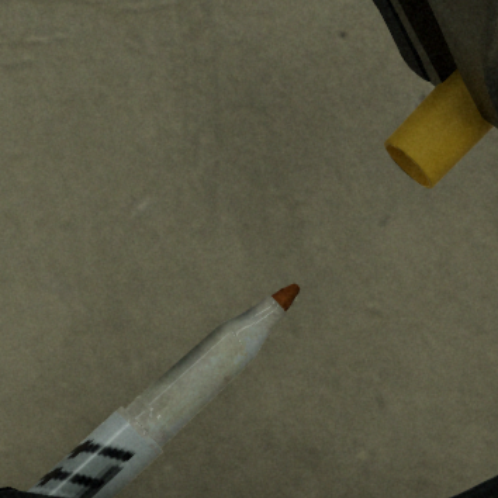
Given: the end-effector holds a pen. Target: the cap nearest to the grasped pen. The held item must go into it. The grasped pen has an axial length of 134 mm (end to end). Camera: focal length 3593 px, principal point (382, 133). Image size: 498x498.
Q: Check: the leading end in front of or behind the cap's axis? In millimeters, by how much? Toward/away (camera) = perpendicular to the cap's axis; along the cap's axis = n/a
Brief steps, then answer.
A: Leading end at (298, 285), cap at (408, 165)
Gap along the axis ≈ 27.1 mm
Pushed straight in, it lands at (413, 165)
Its miss has a component of 3.5 px toward the viewer
Scale that way ≈ 1.33 px/mm
Offset = 3.5 / 1.33 = 2.6 mm
Answer: in front, 2.6 mm
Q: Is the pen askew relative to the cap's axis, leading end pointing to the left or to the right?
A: right
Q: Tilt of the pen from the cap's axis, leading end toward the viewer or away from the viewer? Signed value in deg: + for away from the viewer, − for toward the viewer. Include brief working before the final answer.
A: If it were straight, the pen would be seen about 80° from end-on
It's seen about 84° from end-on
Its rear end leans 84 - 80 = 4° away from the viewer, so its leading end points toward the viewer
Answer: -4
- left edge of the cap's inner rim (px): (387, 145)
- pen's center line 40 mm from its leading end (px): (112, 456)
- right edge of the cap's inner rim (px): (428, 185)
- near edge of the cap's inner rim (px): (412, 161)
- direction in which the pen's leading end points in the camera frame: [0.73, -0.67, 0.16]
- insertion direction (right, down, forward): [0.68, -0.70, 0.22]
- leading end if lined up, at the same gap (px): (293, 284)
